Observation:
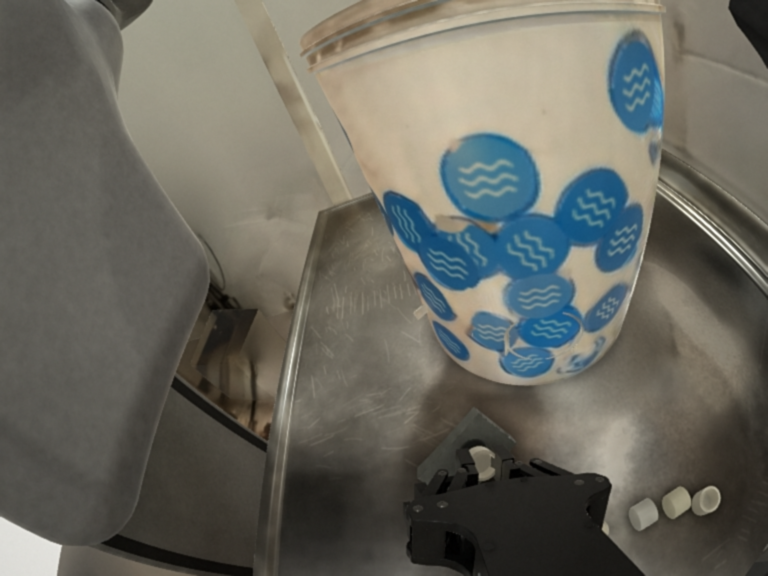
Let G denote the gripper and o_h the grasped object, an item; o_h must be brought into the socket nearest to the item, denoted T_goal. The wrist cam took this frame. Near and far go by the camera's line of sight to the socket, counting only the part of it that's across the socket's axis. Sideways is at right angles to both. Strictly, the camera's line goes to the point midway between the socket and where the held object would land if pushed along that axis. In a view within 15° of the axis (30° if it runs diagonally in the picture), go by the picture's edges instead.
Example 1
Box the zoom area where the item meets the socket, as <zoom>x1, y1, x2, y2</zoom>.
<zoom>440, 410, 540, 510</zoom>
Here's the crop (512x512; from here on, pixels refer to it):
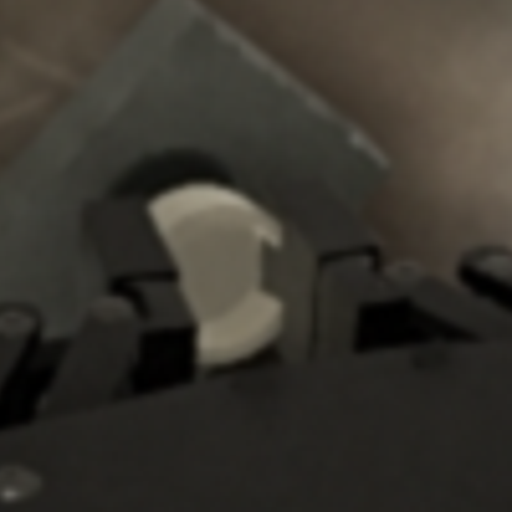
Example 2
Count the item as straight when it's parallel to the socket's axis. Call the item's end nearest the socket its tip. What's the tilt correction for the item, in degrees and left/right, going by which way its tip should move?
7° right
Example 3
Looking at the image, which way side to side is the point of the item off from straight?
Left
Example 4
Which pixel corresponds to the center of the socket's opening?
(173, 218)
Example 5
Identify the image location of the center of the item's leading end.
(193, 259)
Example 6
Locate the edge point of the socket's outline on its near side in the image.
(145, 156)
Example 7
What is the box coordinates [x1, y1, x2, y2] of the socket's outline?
[98, 149, 247, 285]
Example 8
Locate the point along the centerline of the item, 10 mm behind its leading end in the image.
(212, 277)
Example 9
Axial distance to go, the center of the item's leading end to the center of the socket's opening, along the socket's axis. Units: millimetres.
14.5 mm
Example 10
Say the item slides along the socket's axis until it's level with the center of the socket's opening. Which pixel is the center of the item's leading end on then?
(174, 216)
